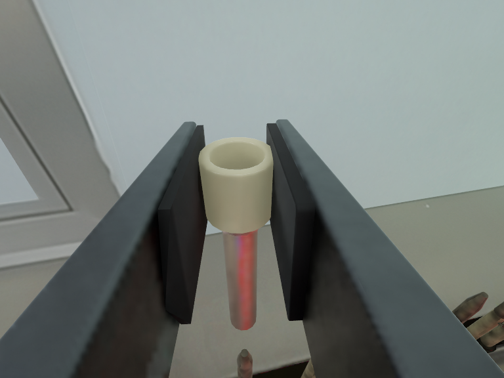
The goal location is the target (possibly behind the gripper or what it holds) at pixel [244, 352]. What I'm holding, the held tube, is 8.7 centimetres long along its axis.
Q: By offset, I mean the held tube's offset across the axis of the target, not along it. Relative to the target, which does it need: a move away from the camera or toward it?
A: toward
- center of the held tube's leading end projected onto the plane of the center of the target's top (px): [244, 343]
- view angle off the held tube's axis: 29°
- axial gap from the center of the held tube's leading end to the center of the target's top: 33.8 mm

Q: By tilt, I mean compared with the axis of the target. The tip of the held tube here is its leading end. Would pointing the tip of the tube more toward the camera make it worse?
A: Yes

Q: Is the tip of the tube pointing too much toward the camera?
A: Yes
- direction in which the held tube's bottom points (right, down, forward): [0.00, 0.80, 0.60]
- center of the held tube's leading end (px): [243, 317]
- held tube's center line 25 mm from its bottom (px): [242, 285]
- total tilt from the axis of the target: 6°
